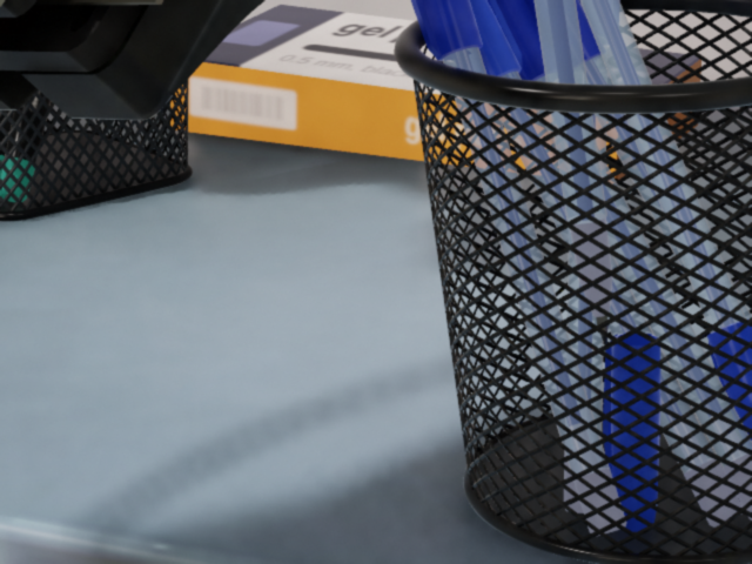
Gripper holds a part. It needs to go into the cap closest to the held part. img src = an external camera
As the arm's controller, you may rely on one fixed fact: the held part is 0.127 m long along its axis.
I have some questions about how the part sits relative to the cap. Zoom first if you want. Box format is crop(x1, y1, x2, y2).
crop(490, 210, 680, 400)
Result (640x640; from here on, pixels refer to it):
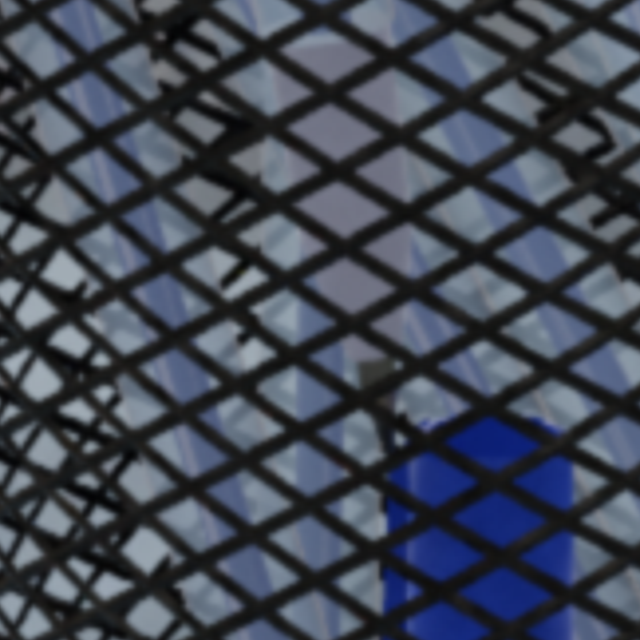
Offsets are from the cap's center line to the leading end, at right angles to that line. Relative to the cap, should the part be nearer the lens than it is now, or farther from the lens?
Farther
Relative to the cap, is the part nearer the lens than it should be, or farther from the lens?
Nearer
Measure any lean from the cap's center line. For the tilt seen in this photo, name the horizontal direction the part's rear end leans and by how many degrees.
Left, 8.0°
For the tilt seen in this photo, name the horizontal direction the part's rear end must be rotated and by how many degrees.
Right, 8.0°
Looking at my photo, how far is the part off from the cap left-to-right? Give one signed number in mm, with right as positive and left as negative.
-5.8 mm
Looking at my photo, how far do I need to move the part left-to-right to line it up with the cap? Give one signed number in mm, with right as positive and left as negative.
+5.8 mm
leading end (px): (389, 452)
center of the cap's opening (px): (492, 436)
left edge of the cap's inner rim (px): (425, 436)
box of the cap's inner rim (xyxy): [425, 414, 558, 459]
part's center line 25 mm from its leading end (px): (326, 26)
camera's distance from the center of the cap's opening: 46.7 cm
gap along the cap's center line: 1.7 mm
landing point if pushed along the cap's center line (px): (389, 481)
